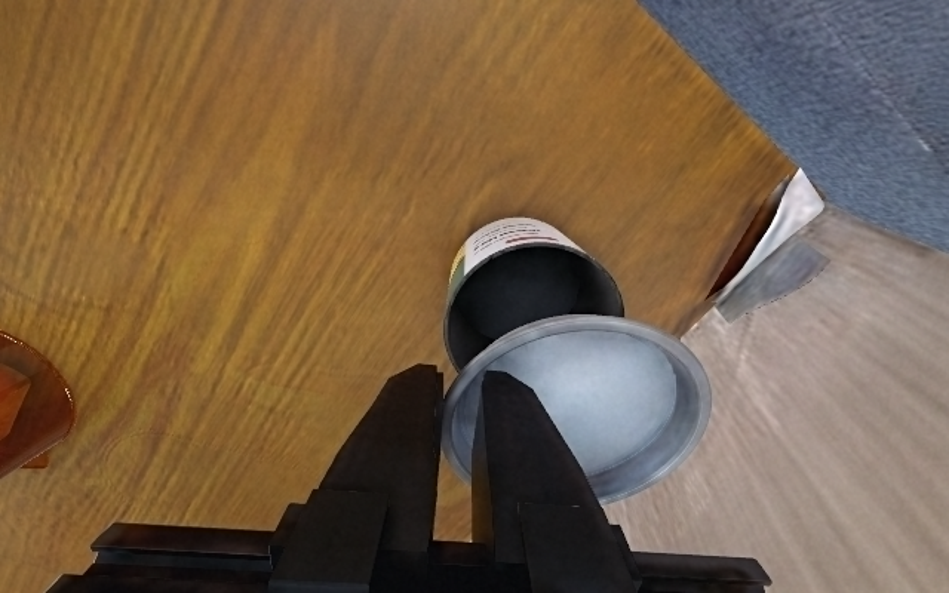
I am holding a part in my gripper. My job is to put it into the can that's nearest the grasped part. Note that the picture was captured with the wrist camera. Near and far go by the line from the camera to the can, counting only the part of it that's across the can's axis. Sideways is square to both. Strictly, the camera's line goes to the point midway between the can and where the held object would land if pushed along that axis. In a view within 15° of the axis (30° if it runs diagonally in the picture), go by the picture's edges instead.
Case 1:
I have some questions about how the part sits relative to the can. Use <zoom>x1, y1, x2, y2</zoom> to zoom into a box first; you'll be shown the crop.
<zoom>360, 160, 780, 580</zoom>
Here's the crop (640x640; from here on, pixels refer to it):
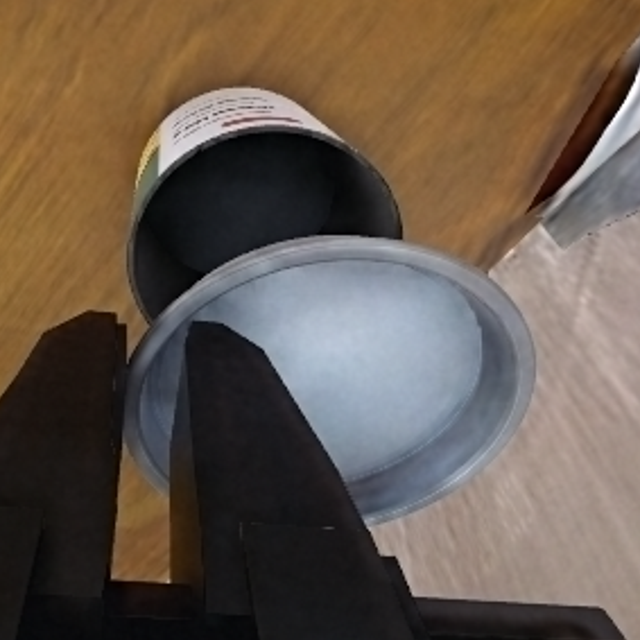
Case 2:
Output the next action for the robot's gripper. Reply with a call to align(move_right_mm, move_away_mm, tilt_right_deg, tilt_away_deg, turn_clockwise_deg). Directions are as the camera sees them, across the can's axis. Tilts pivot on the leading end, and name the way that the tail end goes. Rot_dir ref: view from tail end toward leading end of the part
align(-0.4, -5.4, 3, -7, 0)
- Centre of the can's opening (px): (264, 261)
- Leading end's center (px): (311, 376)
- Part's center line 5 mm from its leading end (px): (318, 398)
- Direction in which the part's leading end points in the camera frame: [-0.02, -0.48, 0.88]
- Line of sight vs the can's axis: 28°
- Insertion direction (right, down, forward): [-0.02, -0.36, 0.93]
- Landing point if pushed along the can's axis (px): (273, 279)
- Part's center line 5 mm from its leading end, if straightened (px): (319, 395)
